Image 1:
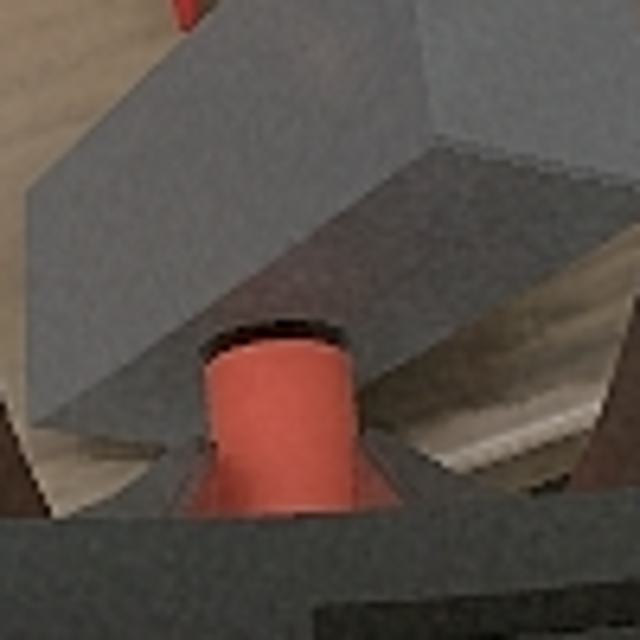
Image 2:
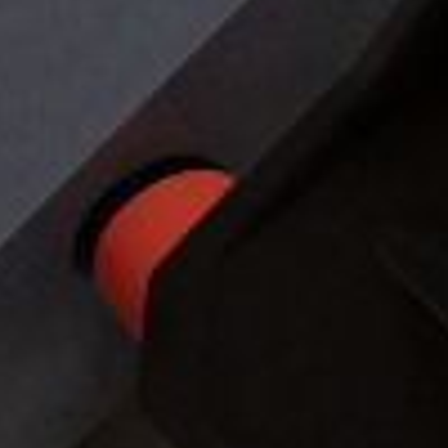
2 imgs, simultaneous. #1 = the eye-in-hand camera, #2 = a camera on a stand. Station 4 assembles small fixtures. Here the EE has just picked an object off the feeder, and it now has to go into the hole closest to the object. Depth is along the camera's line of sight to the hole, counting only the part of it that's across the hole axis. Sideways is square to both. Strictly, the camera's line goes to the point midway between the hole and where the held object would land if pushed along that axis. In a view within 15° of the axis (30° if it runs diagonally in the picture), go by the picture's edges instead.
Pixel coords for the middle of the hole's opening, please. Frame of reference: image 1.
[276, 348]

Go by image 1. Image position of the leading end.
[277, 364]

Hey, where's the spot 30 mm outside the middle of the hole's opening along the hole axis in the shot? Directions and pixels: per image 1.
[303, 621]

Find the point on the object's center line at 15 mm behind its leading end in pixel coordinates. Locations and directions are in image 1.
[290, 499]

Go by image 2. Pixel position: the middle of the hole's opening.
[153, 225]

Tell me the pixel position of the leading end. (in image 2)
[169, 234]

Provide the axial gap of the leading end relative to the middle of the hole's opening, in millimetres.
2.2 mm

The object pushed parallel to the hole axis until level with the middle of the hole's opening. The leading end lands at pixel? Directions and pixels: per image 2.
[156, 218]

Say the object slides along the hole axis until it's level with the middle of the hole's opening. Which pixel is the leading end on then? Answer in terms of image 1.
[276, 345]

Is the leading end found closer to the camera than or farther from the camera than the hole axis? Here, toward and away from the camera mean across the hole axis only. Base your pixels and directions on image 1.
Closer
